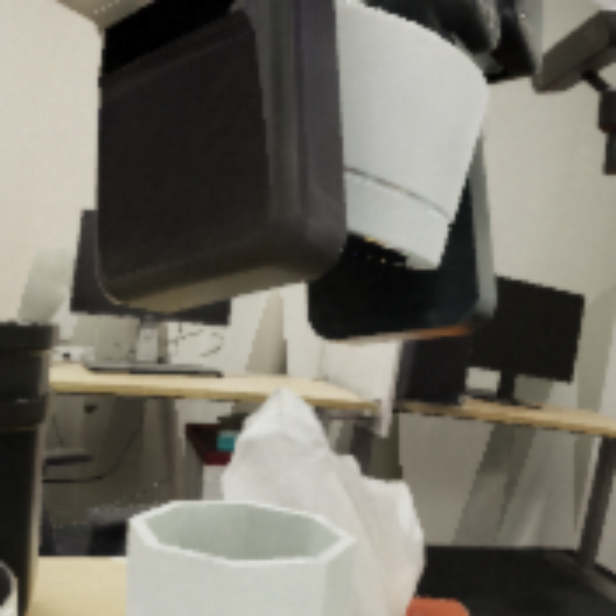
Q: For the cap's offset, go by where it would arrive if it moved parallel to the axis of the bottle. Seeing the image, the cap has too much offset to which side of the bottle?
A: The right

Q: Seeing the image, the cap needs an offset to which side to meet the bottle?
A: The left

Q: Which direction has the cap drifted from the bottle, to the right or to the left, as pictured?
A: It has drifted to the right.

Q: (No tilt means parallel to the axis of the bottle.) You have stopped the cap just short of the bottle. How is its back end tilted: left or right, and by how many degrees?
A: Right, 9°

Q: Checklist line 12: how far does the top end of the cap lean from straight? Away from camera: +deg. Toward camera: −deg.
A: -2°

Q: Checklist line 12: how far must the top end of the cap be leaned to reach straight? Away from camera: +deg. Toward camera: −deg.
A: 2°

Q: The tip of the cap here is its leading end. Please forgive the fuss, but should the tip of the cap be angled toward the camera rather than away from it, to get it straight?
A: Yes
